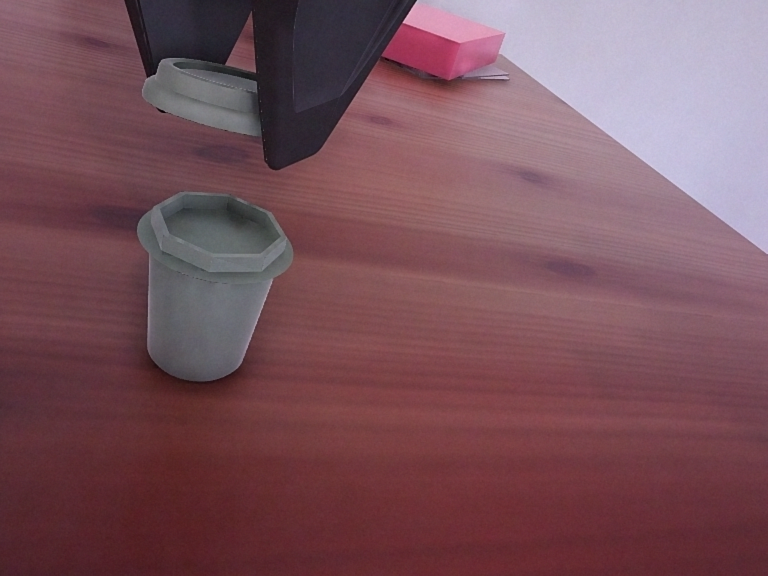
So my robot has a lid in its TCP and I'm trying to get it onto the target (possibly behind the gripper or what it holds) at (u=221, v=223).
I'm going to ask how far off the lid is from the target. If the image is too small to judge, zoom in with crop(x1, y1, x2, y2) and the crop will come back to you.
crop(70, 10, 390, 330)
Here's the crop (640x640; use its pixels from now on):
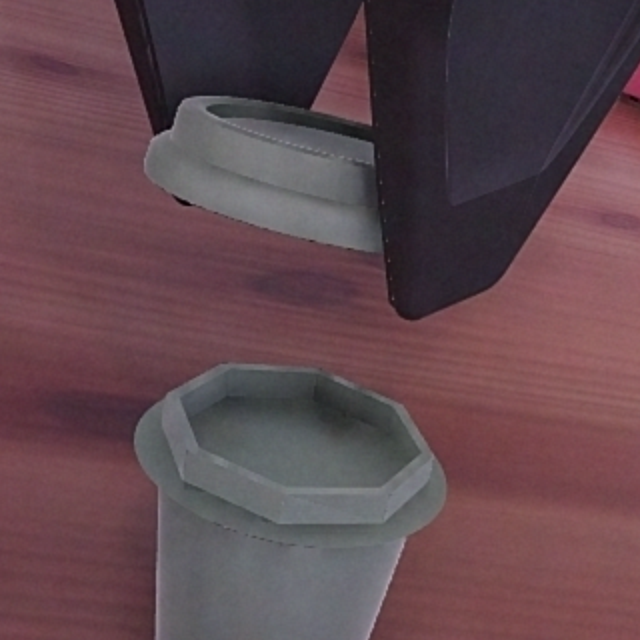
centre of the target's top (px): (303,426)
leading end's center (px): (328,207)
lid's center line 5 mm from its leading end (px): (336,158)
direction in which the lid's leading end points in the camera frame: [-0.25, 0.89, 0.38]
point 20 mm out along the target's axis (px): (334,265)
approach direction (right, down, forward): [-0.30, 0.81, 0.51]
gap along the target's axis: 26.4 mm
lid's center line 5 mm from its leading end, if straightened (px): (337,161)
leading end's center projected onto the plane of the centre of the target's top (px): (286,426)

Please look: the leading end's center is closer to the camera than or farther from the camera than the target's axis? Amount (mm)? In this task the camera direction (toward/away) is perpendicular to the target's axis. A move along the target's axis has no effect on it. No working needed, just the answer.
closer, 0.9 mm

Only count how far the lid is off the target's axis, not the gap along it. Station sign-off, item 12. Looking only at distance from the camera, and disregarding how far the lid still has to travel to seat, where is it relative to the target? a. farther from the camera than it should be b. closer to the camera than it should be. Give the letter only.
b

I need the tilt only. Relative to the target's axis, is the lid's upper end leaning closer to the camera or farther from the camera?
farther

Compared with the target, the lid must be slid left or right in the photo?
Right

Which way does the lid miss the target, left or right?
left

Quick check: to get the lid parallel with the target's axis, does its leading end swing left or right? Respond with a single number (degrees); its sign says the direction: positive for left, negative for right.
1
